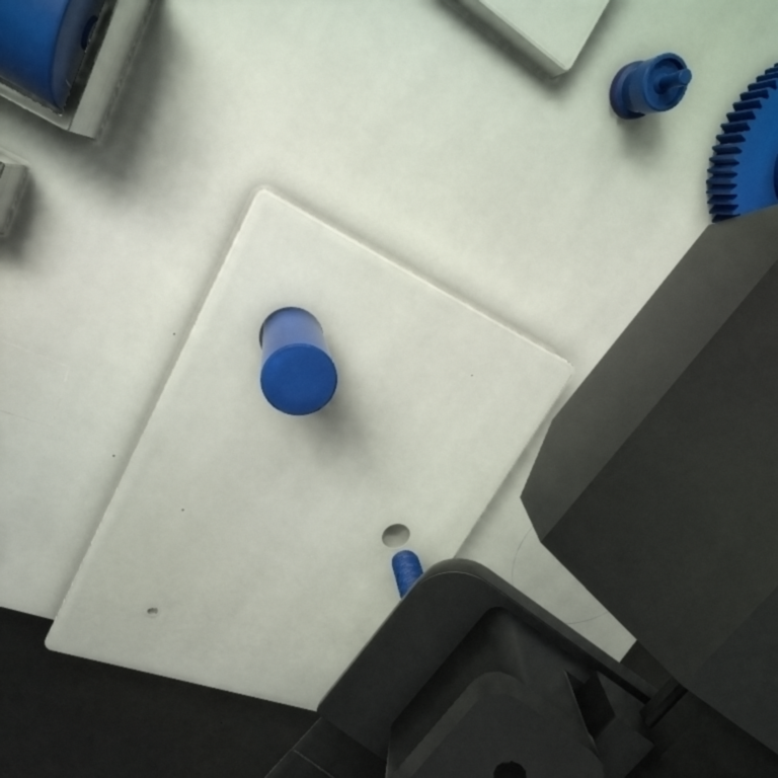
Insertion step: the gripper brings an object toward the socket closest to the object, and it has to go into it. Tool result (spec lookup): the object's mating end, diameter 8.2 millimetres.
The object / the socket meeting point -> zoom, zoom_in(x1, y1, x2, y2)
zoom_in(330, 500, 440, 610)
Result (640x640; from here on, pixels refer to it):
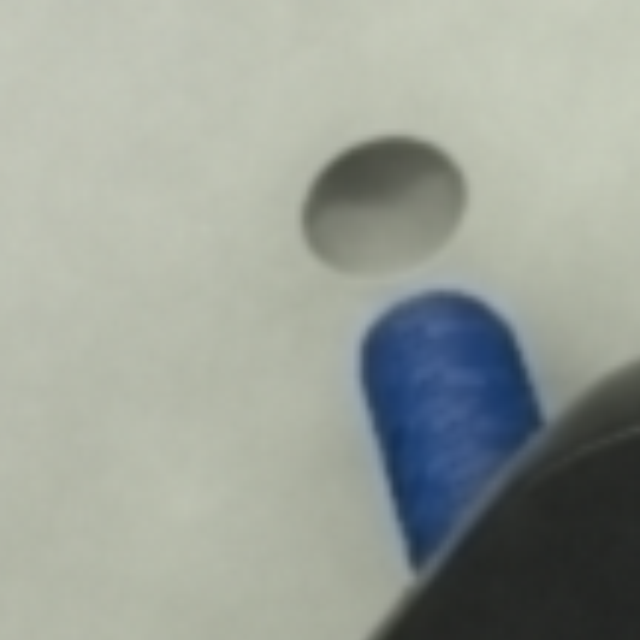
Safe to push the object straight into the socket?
Yes. It's lined up and straight, so slide it straight in.
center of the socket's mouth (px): (385, 211)
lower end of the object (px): (436, 355)
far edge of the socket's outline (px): (408, 274)
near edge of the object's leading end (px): (414, 292)
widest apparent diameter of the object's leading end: 160 px
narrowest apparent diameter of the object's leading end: 129 px
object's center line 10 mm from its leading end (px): (478, 482)
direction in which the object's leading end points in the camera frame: [-0.18, -0.32, 0.93]
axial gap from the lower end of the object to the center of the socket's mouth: 12.0 mm
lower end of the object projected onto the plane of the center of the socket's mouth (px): (387, 218)
